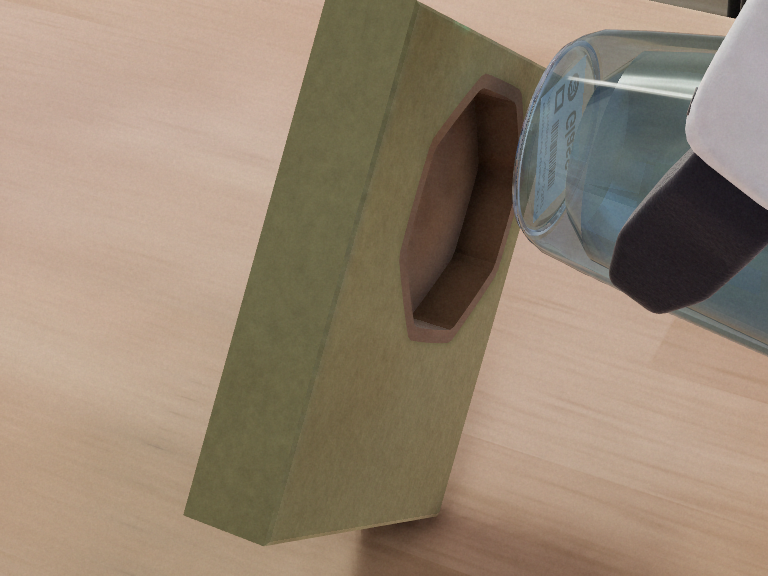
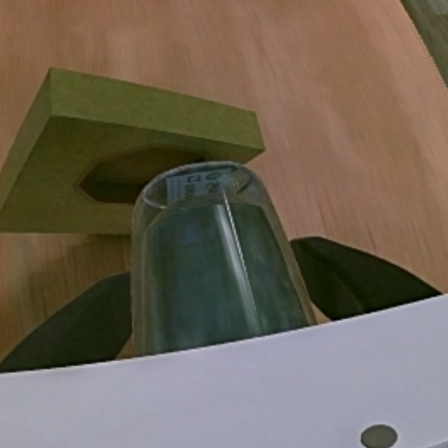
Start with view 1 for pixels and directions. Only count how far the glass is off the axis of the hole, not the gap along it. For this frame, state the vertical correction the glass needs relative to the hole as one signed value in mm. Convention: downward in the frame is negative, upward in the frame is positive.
-22.0 mm

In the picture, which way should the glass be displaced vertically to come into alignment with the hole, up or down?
Down

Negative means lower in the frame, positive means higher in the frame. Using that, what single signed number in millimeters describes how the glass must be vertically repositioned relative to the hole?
-22.0 mm

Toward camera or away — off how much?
10.5 mm away from the camera.

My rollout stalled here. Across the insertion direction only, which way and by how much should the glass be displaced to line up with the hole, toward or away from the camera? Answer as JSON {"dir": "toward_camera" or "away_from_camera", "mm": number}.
{"dir": "toward_camera", "mm": 10.5}
